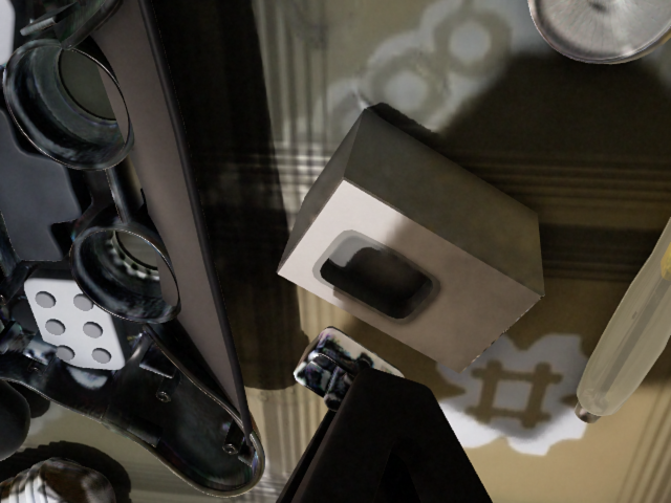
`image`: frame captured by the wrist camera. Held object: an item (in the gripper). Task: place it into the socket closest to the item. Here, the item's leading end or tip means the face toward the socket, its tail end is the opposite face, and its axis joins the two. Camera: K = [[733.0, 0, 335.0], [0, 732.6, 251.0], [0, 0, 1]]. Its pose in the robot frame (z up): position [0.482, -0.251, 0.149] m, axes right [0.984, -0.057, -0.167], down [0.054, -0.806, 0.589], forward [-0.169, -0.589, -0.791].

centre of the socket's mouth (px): (377, 278)
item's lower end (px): (355, 363)
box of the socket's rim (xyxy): [314, 228, 441, 323]
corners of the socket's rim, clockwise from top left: (349, 228), (441, 281), (402, 323), (314, 275)
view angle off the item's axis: 46°
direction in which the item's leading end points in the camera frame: [0.28, -0.56, 0.78]
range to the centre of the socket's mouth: 15.3 cm
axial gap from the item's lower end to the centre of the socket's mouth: 18.5 mm
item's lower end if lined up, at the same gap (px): (364, 339)
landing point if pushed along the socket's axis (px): (368, 301)
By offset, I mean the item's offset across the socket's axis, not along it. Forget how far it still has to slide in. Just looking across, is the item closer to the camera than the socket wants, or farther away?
farther away
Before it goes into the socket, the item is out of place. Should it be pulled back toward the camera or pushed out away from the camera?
Pulled back
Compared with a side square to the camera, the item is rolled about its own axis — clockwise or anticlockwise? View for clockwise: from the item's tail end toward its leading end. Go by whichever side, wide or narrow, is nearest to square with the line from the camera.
clockwise
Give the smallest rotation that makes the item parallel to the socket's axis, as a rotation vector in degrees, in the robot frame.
[1, 6, 0]
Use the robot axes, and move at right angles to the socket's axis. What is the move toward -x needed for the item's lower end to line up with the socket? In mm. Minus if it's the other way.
-2.1
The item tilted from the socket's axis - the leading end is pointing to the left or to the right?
right
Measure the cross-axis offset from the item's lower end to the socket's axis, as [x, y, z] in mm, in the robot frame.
[2.1, 6.5, 0.0]
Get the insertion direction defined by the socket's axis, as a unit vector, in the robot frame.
[0.00, 0.00, -1.00]
